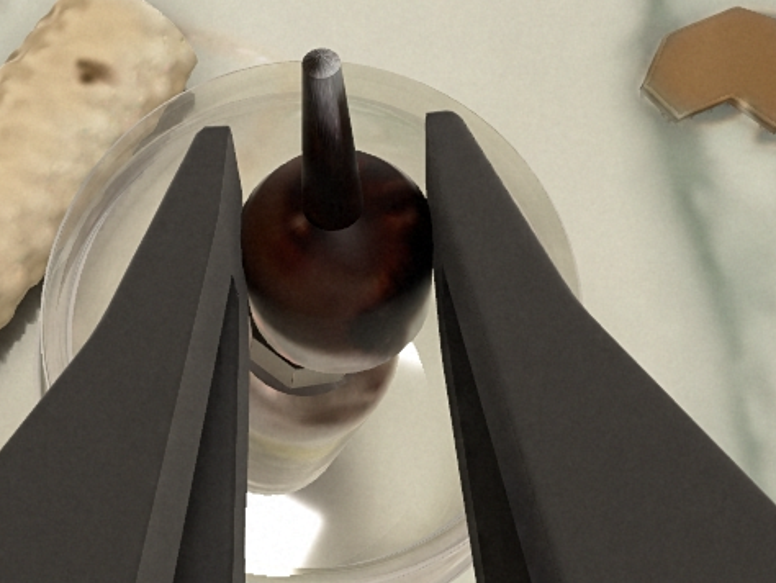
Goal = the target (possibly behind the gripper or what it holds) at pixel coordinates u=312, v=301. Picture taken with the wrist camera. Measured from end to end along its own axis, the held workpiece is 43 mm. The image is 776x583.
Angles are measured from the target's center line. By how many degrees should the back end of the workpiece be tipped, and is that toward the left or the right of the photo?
11°, toward the right.
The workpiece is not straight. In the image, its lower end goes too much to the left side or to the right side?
right
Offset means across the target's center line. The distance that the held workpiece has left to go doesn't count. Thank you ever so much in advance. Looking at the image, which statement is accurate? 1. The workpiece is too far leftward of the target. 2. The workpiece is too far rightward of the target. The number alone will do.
2
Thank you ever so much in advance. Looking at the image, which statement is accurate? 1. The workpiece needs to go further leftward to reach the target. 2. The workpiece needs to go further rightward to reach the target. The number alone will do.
1
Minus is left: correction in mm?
-2.7 mm
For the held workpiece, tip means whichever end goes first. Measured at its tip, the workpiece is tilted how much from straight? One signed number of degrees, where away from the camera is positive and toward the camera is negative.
-8°
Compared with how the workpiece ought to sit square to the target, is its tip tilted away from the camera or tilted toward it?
Toward it
